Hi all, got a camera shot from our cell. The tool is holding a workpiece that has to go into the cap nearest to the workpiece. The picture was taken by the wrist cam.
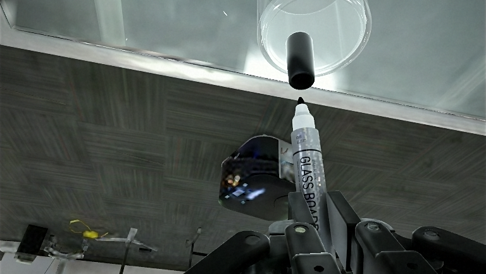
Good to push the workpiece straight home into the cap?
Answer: No. Swing the workpiece's rear end 2° left and 11° to the near side, pivoting on its leading end. Then push it straight in.
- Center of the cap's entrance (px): (301, 81)
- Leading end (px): (300, 97)
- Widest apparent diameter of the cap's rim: 22 px
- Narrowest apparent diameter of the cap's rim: 15 px
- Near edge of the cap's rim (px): (301, 73)
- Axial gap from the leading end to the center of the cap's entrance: 1.17 cm
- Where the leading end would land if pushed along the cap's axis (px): (299, 83)
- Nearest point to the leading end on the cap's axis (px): (302, 95)
